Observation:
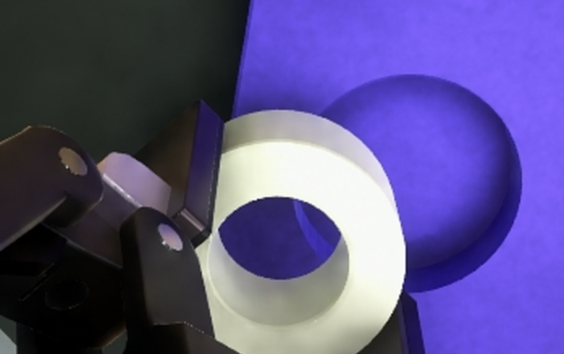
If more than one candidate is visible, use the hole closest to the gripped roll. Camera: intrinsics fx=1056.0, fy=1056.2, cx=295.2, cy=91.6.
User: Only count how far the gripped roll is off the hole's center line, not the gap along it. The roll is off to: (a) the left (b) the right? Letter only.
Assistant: a
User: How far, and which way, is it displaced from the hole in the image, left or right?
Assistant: 25.0 mm left
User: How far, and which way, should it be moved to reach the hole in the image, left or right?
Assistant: 25.0 mm right
